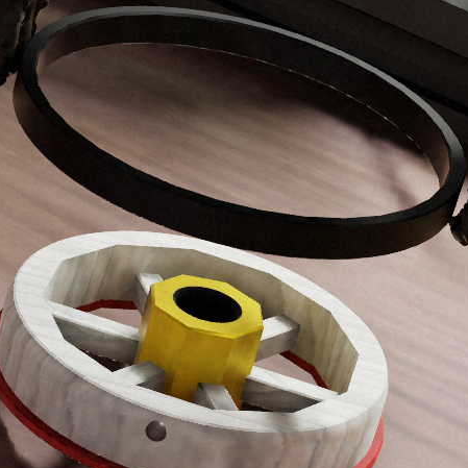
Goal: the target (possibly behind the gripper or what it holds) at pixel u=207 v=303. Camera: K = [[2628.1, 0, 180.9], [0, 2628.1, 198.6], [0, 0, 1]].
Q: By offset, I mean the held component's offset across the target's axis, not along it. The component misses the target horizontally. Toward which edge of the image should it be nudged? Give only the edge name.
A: right
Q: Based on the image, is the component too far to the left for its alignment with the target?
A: Yes
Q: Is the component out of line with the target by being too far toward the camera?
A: Yes
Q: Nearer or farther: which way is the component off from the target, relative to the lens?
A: Nearer
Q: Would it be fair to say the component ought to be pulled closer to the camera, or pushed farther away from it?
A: pushed
